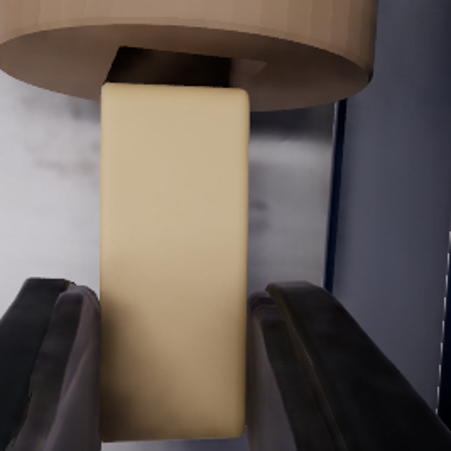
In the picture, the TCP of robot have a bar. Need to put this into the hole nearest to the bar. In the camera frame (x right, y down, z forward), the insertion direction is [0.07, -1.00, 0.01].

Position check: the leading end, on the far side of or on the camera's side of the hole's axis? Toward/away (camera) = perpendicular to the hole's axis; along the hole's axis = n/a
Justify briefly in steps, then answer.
Leading end at (177, 96), hole at (178, 75)
Gap along the axis ≈ 3.0 mm
Pushed straight in, it lands at (179, 67)
Its miss has a component of 8.1 px towards the camera
Scale that way ≈ 2.06 px/mm
Offset = 8.1 / 2.06 = 3.9 mm
Final answer: camera's side
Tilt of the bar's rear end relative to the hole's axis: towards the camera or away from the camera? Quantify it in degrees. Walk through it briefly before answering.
Leading end at (177, 96)
30 mm back along its center line: (176, 375)
If it were straight, that would be at (157, 375)
The difference has a component of 0.9 px away from the camera
At about 0.77 px/mm, that's 0.9 / 0.77 = 1.2 mm
Its rear end leans asin(1.2 / 30) = 2° that way, so its leading end points towards the camera
Final answer: away, 2°
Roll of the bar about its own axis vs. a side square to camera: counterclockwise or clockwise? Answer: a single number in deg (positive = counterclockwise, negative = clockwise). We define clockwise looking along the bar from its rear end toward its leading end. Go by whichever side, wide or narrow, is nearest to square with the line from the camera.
1
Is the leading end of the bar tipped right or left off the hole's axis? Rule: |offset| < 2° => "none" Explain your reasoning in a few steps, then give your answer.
Leading end at (177, 96)
30 mm back along its center line: (176, 375)
If it were straight, that would be at (157, 375)
The difference has a component of 18.8 px right
At about 9.32 px/mm, that's 18.8 / 9.32 = 2.0 mm
Its rear end leans asin(2.0 / 30) = 4° that way, so its leading end points left
Final answer: left
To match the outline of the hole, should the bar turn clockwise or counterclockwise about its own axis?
clockwise
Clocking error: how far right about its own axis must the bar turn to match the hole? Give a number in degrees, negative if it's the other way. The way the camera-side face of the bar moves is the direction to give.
10
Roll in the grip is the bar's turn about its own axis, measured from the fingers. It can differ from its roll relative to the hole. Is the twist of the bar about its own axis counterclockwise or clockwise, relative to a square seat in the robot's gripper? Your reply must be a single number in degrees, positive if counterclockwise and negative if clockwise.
3
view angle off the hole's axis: 78°
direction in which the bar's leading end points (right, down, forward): [0.00, -1.00, -0.03]
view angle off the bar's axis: 81°
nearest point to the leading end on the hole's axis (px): (176, 103)
